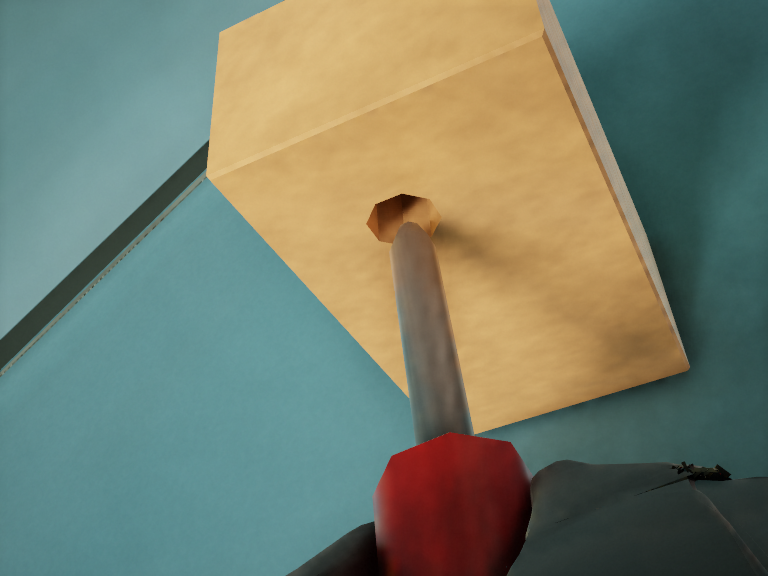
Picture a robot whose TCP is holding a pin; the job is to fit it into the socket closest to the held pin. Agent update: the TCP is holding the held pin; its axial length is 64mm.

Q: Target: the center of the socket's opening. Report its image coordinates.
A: (403, 220)
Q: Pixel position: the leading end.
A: (408, 229)
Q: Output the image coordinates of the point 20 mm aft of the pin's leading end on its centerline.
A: (428, 343)
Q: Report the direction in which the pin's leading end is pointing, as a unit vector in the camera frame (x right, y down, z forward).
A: [-0.08, -0.63, 0.77]
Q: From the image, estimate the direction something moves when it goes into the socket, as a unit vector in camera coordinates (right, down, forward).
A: [-0.06, -0.77, 0.64]
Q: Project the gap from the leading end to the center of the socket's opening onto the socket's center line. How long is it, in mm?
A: 1.5 mm
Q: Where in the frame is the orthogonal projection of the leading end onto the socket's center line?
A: (404, 229)
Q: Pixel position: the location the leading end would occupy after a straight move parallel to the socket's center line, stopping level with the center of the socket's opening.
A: (407, 220)
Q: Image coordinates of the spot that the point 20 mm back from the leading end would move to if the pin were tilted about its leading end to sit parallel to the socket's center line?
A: (423, 368)
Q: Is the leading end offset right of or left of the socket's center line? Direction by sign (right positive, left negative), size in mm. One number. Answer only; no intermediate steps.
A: 0.5
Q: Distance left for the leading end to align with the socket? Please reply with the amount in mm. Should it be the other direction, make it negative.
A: 0.5
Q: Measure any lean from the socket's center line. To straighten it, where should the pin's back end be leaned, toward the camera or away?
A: It should be leaned away from the camera.
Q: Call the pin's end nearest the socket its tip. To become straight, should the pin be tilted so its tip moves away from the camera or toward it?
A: It should be tilted so its tip moves toward the camera.
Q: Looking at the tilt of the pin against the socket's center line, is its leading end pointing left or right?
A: Left
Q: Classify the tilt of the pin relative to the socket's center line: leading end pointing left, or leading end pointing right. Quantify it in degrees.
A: 2° left
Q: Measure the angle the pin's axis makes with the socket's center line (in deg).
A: 11
